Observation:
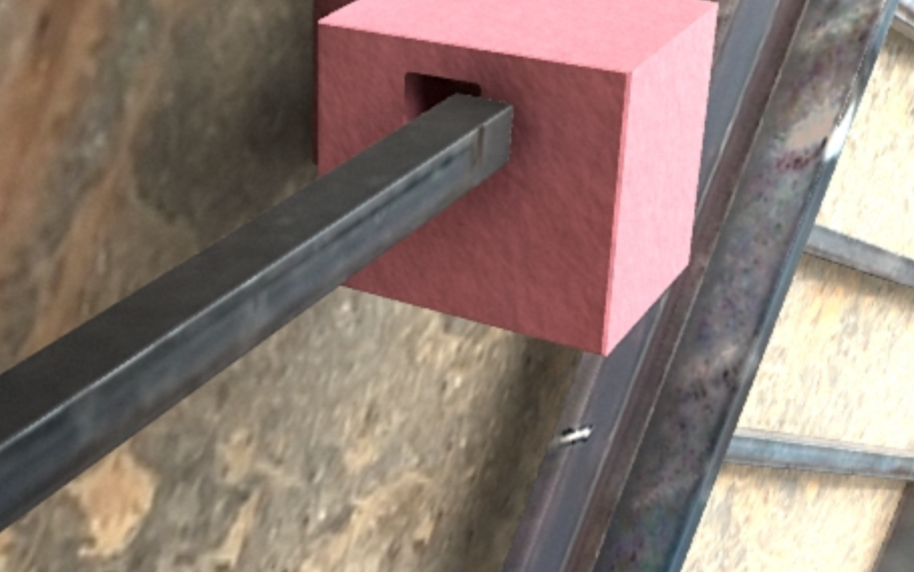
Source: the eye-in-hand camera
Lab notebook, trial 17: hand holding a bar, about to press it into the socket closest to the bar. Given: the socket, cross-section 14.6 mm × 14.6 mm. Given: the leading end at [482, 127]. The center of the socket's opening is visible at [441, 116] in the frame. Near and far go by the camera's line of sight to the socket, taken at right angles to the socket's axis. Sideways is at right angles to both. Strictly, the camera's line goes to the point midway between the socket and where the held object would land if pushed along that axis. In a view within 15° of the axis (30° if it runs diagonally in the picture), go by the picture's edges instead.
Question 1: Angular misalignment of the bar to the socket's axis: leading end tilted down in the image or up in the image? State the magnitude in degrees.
down, 1°
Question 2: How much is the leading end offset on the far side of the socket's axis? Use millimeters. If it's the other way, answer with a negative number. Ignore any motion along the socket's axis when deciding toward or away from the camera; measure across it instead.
-7
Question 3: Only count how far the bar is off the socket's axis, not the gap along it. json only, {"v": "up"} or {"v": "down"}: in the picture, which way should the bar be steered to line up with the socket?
{"v": "up"}
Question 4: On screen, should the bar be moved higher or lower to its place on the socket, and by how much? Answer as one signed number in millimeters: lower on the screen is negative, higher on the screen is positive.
+6 mm
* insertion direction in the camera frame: [0.58, -0.37, 0.72]
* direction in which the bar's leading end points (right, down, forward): [0.59, -0.35, 0.72]
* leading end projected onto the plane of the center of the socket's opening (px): [486, 124]
